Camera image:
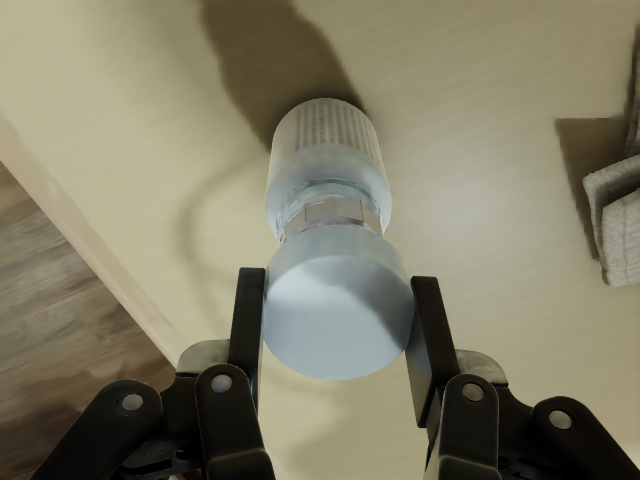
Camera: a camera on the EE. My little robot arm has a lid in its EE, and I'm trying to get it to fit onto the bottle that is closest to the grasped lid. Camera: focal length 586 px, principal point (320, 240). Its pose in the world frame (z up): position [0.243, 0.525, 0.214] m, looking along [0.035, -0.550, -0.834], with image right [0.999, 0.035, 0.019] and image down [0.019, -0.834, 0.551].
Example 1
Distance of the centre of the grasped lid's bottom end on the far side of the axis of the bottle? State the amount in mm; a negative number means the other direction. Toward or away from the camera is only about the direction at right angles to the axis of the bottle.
-8.9
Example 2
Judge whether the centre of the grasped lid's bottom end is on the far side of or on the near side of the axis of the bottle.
near side
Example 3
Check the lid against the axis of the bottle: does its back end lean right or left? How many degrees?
0°
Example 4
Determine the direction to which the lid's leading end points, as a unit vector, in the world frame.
[0.00, -0.06, -1.00]
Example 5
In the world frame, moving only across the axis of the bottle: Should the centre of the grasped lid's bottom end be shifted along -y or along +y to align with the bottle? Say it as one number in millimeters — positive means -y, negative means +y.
8.8
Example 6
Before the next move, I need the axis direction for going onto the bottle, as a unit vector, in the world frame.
[0.00, 0.00, -1.00]
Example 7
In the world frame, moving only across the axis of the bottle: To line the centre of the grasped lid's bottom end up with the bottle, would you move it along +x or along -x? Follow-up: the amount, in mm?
0.7 mm +x
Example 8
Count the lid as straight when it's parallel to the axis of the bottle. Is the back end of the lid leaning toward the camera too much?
Yes
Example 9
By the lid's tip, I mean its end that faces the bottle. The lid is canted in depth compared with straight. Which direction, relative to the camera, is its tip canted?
Away from the camera
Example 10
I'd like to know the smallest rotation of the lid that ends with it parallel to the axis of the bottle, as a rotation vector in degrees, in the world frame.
[3, 0, 0]
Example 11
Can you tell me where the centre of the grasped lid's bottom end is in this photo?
(335, 288)
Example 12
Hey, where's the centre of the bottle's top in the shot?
(333, 262)
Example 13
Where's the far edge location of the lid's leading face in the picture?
(339, 344)
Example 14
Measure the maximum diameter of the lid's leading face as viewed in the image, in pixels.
146
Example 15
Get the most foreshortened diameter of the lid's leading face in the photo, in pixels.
120
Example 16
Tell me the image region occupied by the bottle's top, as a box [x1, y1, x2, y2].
[278, 214, 388, 304]
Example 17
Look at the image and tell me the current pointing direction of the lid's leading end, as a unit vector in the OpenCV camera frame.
[-0.02, -0.50, 0.86]
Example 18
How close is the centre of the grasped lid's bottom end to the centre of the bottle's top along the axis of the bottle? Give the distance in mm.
26.0 mm
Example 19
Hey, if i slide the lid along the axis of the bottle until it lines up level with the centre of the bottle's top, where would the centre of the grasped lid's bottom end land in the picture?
(332, 240)
